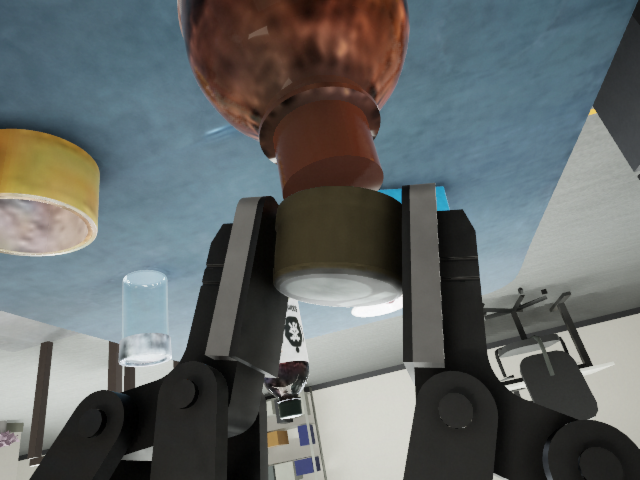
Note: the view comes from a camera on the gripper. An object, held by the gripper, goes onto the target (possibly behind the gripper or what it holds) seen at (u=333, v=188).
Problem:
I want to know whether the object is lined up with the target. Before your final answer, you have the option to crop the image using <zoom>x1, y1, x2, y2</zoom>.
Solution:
<zoom>250, 130, 450, 330</zoom>
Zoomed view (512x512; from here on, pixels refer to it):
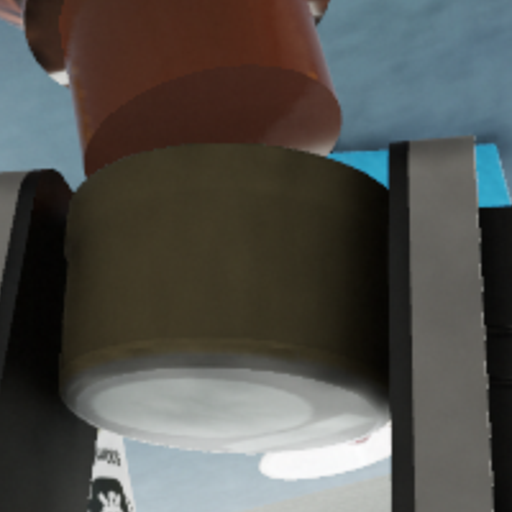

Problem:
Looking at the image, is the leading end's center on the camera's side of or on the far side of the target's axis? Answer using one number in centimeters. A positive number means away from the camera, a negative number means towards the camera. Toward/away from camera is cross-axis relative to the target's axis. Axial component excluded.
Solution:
+0.01

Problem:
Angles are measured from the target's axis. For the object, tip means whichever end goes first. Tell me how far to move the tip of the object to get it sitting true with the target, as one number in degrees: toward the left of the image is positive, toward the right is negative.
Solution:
15°

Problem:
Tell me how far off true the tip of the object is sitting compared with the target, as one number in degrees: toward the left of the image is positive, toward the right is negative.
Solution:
-15°

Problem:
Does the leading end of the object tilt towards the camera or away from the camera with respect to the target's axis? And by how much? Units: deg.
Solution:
2° towards
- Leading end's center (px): (235, 225)
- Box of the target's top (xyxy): [84, 65, 342, 217]
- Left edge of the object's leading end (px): (73, 226)
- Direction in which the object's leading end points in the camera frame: [0.06, -0.92, 0.39]

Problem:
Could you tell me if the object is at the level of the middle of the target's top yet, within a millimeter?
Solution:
No
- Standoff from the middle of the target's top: 0.85 cm
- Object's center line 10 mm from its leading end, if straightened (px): (259, 322)
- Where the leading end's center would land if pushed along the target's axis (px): (217, 148)
